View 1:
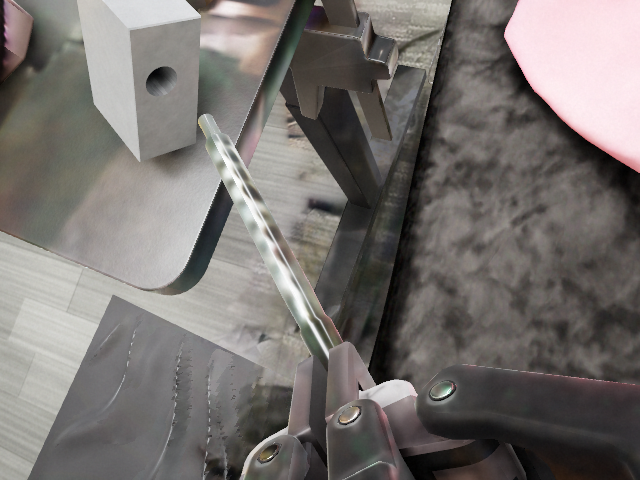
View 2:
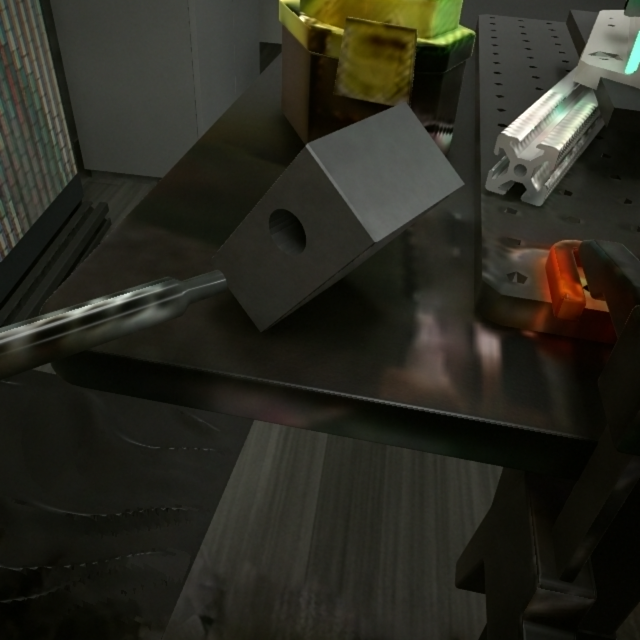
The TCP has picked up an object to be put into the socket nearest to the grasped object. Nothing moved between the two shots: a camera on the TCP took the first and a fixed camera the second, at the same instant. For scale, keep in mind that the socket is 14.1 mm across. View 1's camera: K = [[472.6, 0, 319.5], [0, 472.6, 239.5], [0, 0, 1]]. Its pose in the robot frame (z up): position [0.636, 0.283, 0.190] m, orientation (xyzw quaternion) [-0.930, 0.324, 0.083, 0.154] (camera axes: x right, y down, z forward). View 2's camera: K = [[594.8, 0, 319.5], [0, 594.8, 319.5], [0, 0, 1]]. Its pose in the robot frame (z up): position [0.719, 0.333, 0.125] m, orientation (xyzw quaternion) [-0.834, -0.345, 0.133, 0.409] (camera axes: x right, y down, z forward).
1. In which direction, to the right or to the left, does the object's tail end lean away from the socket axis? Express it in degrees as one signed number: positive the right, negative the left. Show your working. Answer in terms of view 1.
Leading end at [205, 119]
50 mm back along its center line: [257, 217]
If it were straight, that would be at [281, 203]
The difference has a component of 26.9 px to the left
At about 2.79 px/mm, that's 26.9 / 2.79 = 9.6 mm
Its tail end leans asin(9.6 / 50) = 11° that way, so its leading end points to the right
Answer: -11

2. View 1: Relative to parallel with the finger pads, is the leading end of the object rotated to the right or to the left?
left

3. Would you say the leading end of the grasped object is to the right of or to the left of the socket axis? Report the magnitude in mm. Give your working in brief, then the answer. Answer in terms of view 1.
Leading end at [205, 119], socket at [161, 81]
Gap along the axis ≈ 28.4 mm
Pushed straight in, it lands at [167, 78]
Its miss has a component of 6.9 px to the right
Scale that way ≈ 2.4 px/mm
Offset = 6.9 / 2.4 = 2.9 mm
Answer: right, 2.9 mm

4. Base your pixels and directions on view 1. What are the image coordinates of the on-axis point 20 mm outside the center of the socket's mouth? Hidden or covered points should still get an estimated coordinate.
[187, 110]

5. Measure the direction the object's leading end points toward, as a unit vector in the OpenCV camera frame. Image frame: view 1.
[-0.46, -0.79, 0.39]

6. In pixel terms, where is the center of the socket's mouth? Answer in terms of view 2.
[287, 232]

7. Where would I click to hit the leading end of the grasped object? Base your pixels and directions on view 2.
[220, 281]

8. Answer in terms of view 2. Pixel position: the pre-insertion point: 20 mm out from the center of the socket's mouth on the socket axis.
[236, 260]

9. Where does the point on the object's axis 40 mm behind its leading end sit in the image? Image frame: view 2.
[60, 333]

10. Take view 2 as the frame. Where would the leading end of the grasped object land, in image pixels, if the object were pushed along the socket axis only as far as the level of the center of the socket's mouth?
[294, 239]
